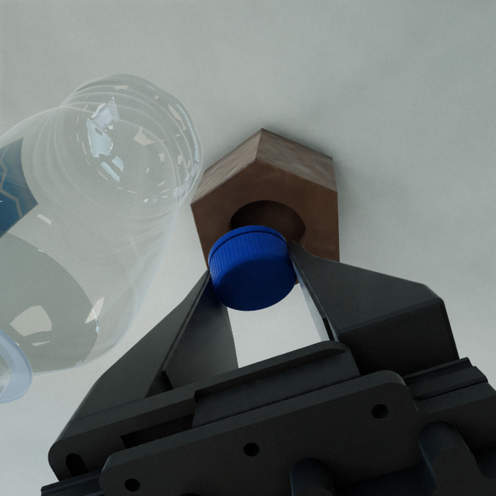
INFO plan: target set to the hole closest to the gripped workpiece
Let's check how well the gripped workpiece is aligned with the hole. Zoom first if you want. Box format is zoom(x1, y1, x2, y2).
zoom(180, 140, 350, 310)
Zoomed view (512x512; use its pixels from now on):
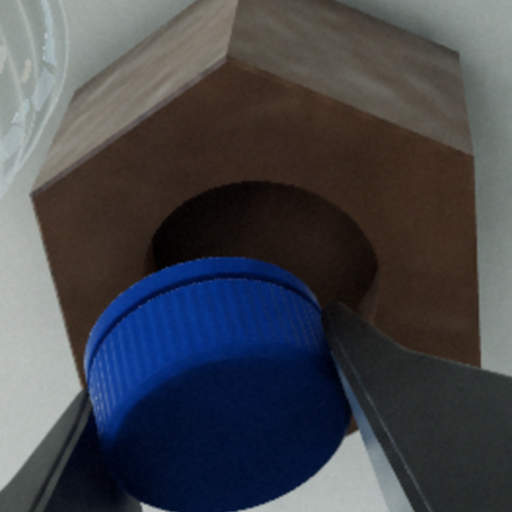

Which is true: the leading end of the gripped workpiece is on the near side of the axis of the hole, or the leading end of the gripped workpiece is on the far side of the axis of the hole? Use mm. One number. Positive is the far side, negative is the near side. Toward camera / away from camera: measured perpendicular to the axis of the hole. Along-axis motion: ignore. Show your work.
Leading end at [205, 348], hole at [260, 286]
Gap along the axis ≈ 12.7 mm
Pushed straight in, it lands at [215, 291]
Its miss has a component of 11.9 px to the far side
Scale that way ≈ 6.28 px/mm
Offset = 11.9 / 6.28 = 1.9 mm
Final answer: +1.9

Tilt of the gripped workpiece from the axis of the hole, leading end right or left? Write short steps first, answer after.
Leading end at [205, 348]
10 mm back along its center line: [221, 407]
If it were straight, that would be at [196, 399]
The difference has a component of 26.2 px right
At about 8.48 px/mm, that's 26.2 / 8.48 = 3.1 mm
Its rear end leans asin(3.1 / 10) = 18° that way, so its leading end points left
Final answer: left

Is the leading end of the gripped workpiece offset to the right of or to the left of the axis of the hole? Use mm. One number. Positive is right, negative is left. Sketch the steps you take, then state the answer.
Leading end at [205, 348], hole at [260, 286]
Gap along the axis ≈ 12.7 mm
Pushed straight in, it lands at [215, 291]
Its miss has a component of 44.2 px left
Scale that way ≈ 7.6 px/mm
Offset = 44.2 / 7.6 = 5.8 mm
Final answer: -5.8

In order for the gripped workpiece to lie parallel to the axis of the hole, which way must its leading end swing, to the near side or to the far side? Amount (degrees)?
far side, 7 deg

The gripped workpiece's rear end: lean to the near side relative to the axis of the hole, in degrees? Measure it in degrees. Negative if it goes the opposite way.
-7

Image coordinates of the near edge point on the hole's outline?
[277, 182]

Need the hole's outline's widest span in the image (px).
238 px

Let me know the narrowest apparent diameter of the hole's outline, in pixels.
197 px

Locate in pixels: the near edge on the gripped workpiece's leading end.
[222, 255]

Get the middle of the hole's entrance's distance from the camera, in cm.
16.4 cm

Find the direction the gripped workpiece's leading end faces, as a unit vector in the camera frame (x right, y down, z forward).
[-0.19, -0.69, 0.70]
